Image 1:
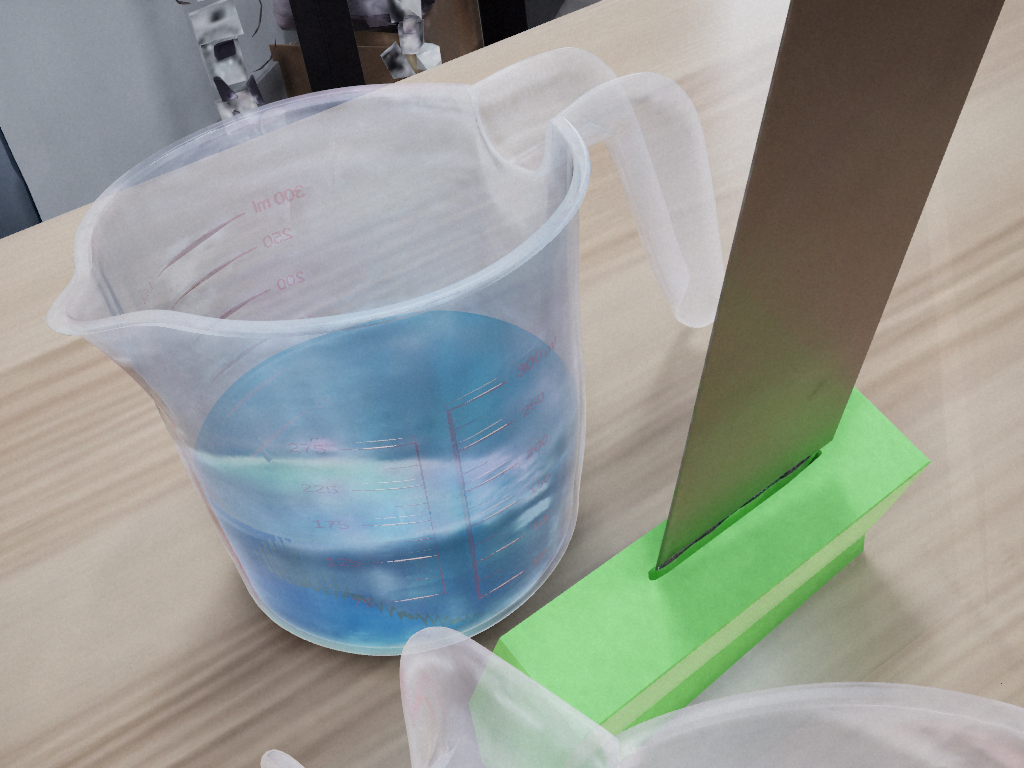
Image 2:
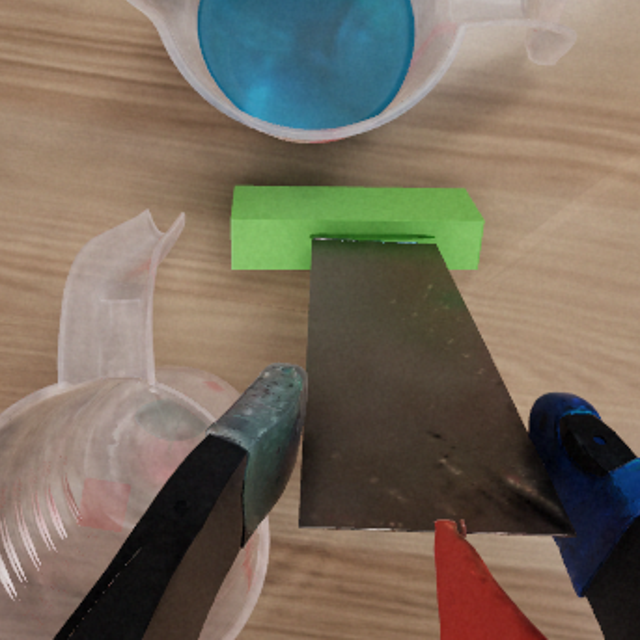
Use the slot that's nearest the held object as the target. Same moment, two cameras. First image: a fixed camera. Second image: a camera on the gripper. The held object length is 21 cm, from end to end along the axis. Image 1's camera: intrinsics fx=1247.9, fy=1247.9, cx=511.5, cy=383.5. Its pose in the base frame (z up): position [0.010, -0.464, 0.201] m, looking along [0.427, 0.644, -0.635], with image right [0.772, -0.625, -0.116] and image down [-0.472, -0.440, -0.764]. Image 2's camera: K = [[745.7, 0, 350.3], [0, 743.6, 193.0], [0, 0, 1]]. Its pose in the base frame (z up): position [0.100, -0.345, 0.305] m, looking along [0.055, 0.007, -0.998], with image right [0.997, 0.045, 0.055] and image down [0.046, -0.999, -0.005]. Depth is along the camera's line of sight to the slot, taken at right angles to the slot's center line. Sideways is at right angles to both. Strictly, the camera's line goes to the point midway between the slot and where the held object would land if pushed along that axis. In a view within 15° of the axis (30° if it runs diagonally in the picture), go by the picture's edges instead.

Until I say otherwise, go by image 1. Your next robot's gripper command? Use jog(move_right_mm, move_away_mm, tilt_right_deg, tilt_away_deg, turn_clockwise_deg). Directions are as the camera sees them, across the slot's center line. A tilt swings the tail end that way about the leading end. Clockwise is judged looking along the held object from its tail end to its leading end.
jog(-0.4, -0.1, 10, 0, 0)
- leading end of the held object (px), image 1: (746, 504)
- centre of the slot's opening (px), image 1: (739, 511)
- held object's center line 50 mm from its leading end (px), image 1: (814, 304)
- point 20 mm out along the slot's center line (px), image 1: (781, 452)
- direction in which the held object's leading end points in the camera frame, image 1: [-0.05, 0.64, 0.76]
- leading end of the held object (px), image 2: (374, 241)
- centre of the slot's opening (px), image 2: (372, 236)
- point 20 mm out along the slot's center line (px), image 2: (380, 263)
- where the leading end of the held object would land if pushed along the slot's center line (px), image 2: (373, 237)
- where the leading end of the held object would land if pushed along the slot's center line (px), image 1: (740, 512)
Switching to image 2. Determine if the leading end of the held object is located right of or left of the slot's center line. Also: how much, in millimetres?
0.0 mm
